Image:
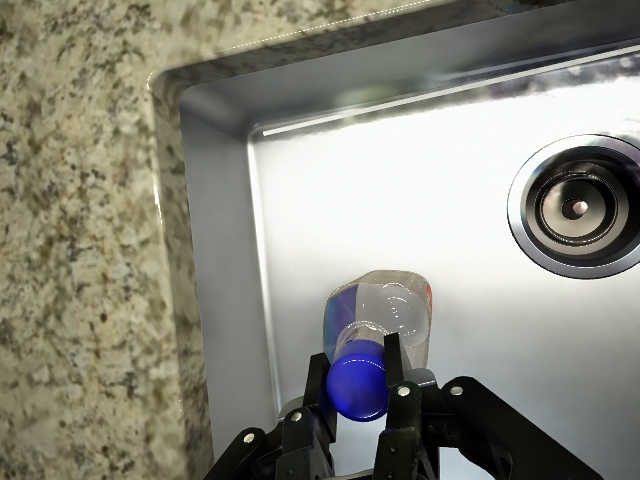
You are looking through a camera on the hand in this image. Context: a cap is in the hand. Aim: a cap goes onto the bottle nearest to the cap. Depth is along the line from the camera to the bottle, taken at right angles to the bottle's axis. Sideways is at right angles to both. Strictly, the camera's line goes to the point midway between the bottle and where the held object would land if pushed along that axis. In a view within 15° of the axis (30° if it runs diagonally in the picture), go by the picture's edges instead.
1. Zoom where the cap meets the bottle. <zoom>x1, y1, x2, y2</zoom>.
<zoom>320, 300, 440, 420</zoom>
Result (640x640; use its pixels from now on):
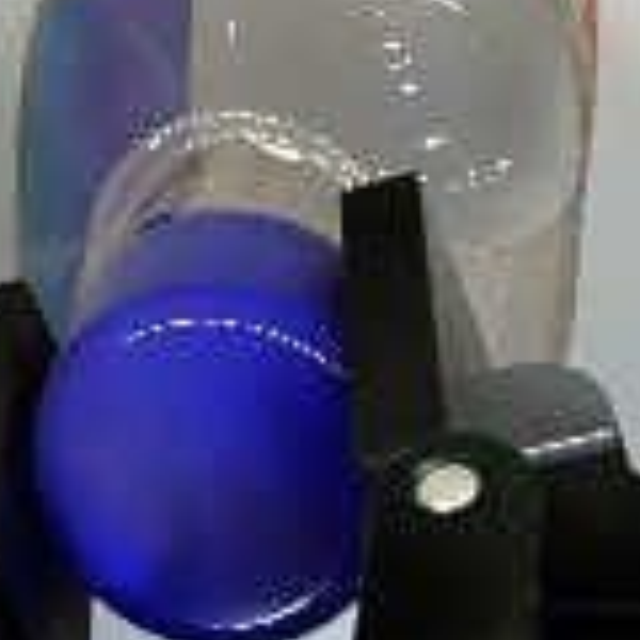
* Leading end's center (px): (236, 380)
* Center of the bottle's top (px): (206, 324)
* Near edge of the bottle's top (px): (275, 209)
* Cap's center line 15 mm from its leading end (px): (221, 447)
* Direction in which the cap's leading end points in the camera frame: [0.18, -0.08, 0.98]
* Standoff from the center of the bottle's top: 6.8 mm
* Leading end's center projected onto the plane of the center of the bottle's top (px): (248, 358)
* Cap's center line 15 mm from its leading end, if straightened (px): (206, 433)
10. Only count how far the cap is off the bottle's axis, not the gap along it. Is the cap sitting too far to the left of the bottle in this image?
No
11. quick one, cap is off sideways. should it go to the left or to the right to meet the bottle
to the left
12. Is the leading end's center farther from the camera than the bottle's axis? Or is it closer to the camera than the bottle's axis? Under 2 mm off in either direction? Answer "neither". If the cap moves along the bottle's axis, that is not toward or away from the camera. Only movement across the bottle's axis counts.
neither
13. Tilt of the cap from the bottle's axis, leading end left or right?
Left
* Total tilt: 6 deg
